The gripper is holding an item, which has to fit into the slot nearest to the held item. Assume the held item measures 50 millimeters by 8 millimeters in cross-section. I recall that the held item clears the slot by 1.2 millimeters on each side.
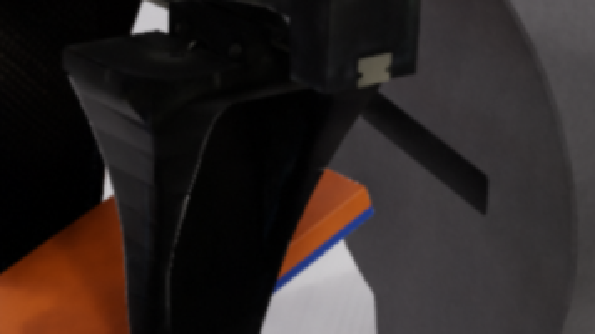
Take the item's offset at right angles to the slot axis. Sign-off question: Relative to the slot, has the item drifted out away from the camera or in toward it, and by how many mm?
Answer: In toward the camera, 6.2 mm
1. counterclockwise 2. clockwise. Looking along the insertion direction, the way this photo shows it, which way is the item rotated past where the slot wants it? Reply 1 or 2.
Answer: 1
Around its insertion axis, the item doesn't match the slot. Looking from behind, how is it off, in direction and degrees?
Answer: Counter-clockwise by 5°
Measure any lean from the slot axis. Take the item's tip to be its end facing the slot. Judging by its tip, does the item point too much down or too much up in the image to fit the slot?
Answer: up
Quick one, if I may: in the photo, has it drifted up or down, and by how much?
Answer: Up, 4.4 mm
